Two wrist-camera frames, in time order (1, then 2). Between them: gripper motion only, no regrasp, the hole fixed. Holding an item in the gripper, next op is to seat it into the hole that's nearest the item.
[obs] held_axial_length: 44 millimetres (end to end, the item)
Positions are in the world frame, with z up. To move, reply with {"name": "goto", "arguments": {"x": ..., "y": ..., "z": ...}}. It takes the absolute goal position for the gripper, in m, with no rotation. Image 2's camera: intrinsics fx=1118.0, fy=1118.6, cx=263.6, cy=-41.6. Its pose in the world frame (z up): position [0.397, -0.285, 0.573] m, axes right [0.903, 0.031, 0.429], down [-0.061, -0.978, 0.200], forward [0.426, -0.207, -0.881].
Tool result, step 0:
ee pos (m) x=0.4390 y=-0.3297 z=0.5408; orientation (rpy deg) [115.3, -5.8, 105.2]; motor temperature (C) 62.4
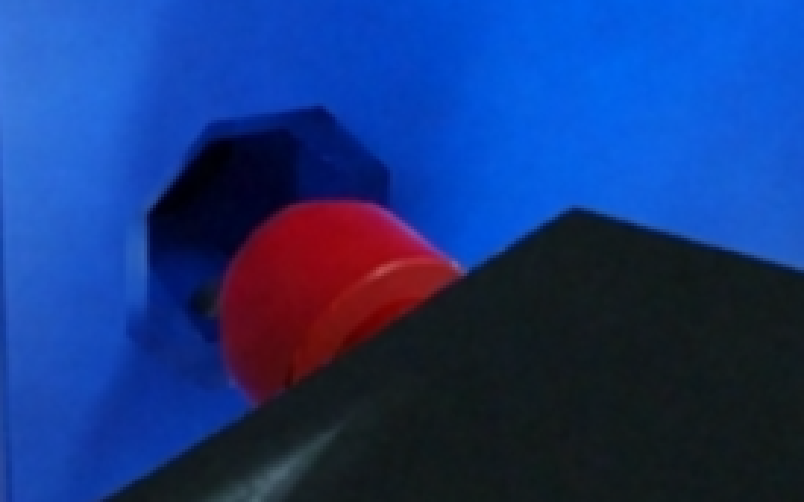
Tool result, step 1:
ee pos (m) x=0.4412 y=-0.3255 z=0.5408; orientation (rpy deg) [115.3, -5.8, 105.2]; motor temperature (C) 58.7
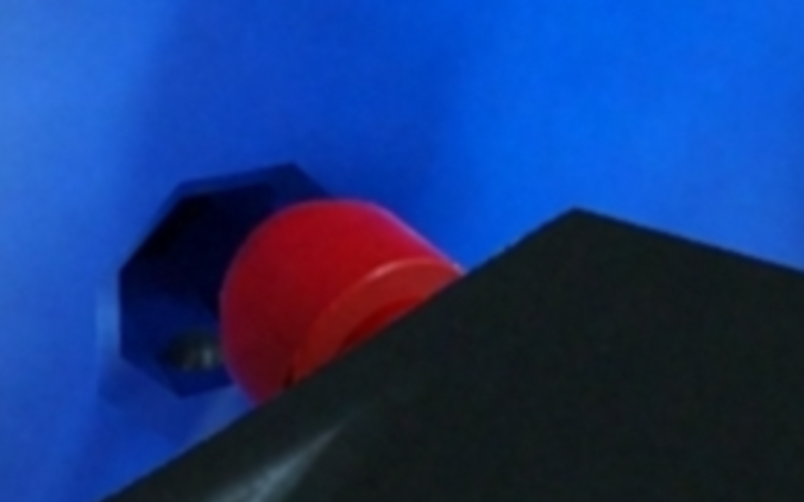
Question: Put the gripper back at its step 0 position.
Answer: {"name": "goto", "arguments": {"x": 0.4390, "y": -0.3297, "z": 0.5408}}
